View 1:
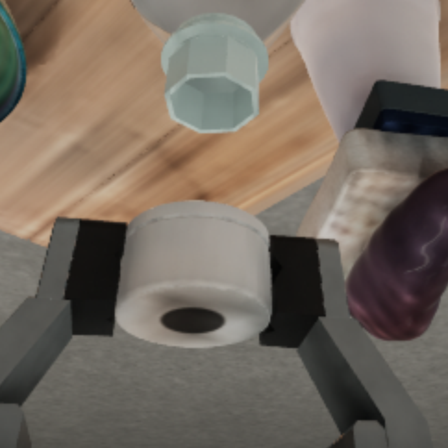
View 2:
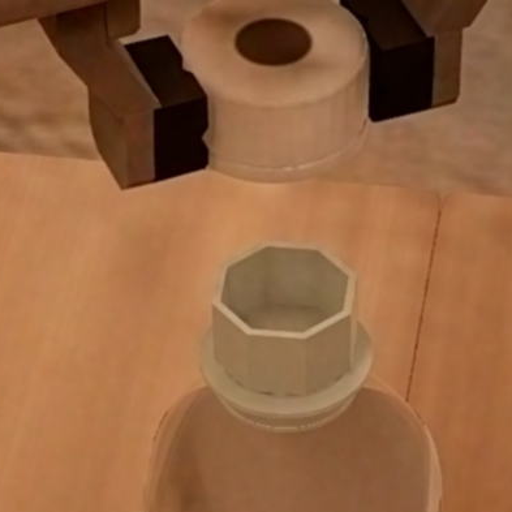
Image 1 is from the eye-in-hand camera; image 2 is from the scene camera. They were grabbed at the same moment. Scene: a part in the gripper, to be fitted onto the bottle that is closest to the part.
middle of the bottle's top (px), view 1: (212, 104)
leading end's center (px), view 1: (197, 237)
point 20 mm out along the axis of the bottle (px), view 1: (208, 168)
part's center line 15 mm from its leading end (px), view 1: (193, 308)
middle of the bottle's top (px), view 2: (284, 288)
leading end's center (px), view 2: (273, 124)
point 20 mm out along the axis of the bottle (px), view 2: (282, 202)
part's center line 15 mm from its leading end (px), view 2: (273, 53)
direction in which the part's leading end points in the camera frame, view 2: [0.02, 0.74, 0.67]
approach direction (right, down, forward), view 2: [0.04, 0.74, 0.68]
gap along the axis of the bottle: 38.0 mm
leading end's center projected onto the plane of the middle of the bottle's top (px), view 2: (276, 291)
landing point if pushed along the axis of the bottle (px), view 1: (206, 104)
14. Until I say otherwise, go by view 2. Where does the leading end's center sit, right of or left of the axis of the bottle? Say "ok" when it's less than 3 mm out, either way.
ok
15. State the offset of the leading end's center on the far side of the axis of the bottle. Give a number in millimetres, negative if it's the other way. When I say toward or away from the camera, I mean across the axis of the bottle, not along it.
-0.7
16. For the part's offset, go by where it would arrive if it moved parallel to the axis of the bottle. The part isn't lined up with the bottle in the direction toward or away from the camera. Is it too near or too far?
Too near
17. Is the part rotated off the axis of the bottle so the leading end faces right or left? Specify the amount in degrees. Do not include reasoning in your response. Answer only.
left, 1°
